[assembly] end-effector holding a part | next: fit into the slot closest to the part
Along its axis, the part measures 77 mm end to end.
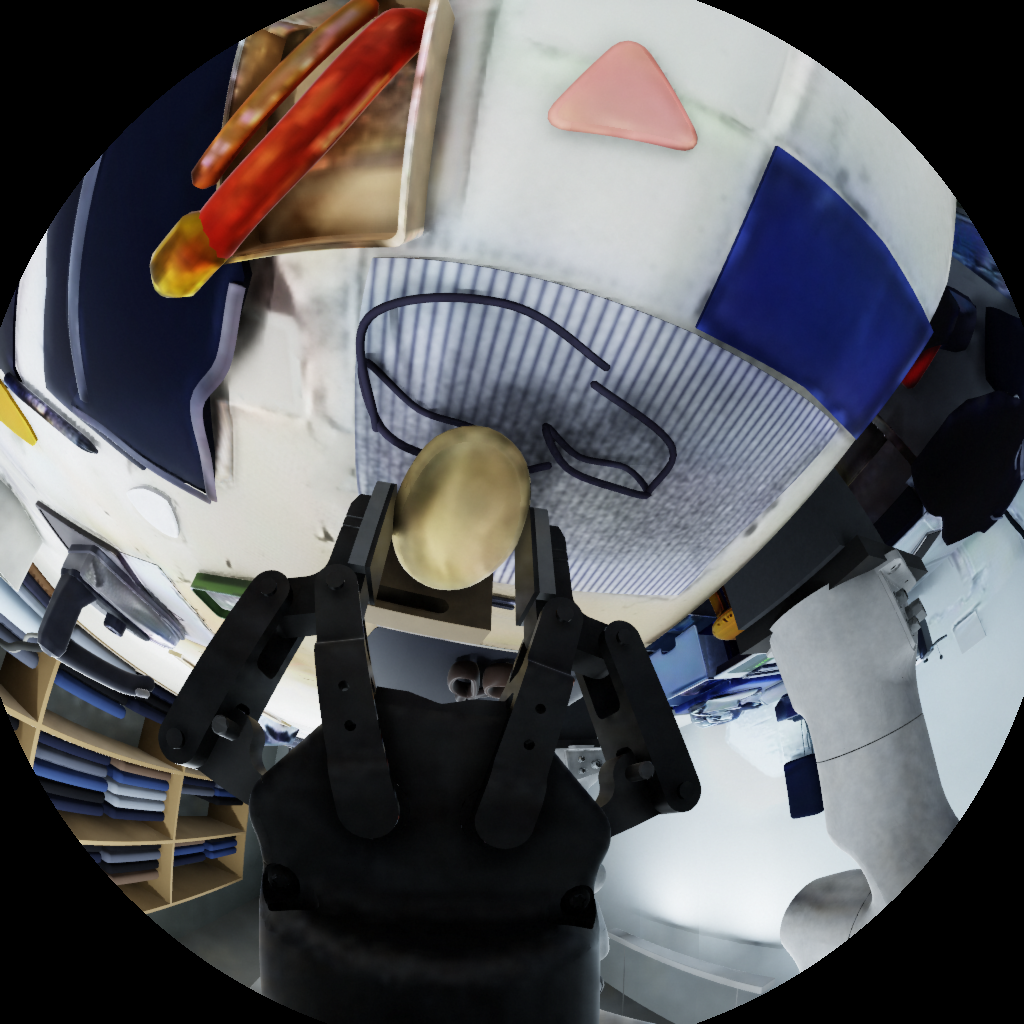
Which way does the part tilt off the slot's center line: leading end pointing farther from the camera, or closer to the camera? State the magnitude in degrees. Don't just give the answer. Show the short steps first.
If it were straight, the part would be seen about 31° from end-on
It's seen about 40° from end-on
Its rear end leans 40 - 31 = 9° farther from the camera, so its leading end points closer to the camera
Answer: closer, 9°
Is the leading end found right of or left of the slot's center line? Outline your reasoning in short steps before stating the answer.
Leading end at (435, 586), slot at (406, 598)
Gap along the axis ≈ 10.2 mm
Pushed straight in, it lands at (431, 597)
Its miss has a component of 23.0 px right
Scale that way ≈ 2.23 px/mm
Offset = 23.0 / 2.23 = 10.3 mm
Answer: right
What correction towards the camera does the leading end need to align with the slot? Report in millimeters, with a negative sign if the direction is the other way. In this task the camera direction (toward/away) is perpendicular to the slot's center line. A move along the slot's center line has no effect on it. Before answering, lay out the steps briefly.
Leading end at (435, 586), slot at (406, 598)
Gap along the axis ≈ 10.2 mm
Pushed straight in, it lands at (431, 597)
Its miss has a component of 9.2 px farther from the camera
Scale that way ≈ 1.93 px/mm
Offset = 9.2 / 1.93 = 4.8 mm
Answer: 4.8
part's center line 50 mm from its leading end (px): (466, 496)
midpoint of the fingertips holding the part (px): (458, 521)
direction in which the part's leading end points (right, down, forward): [-0.34, 0.74, 0.58]
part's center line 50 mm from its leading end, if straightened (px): (465, 512)
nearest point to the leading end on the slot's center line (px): (409, 587)
